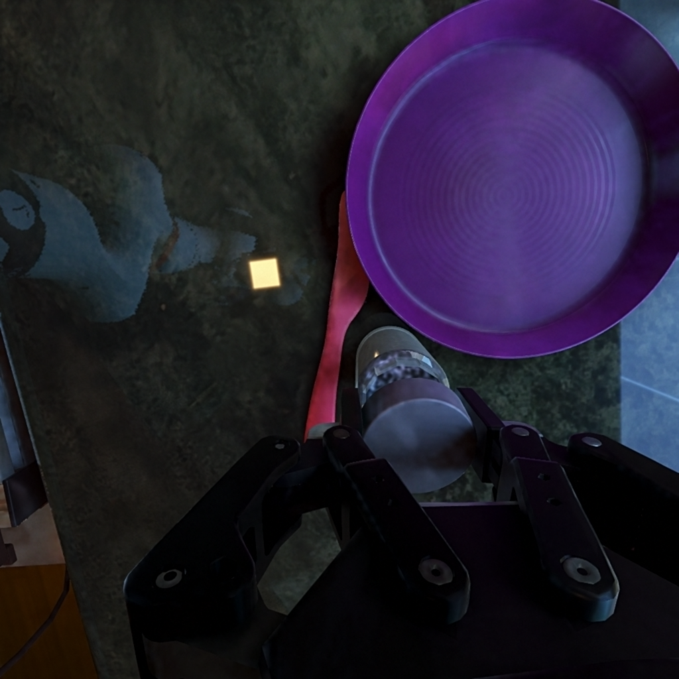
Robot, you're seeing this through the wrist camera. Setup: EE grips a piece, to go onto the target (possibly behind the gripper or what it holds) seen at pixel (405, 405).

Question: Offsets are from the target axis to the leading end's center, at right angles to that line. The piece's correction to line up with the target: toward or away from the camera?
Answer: Toward

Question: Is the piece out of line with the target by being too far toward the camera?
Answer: No

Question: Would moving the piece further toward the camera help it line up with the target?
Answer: Yes

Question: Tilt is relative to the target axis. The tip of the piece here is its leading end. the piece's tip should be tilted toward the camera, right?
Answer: no
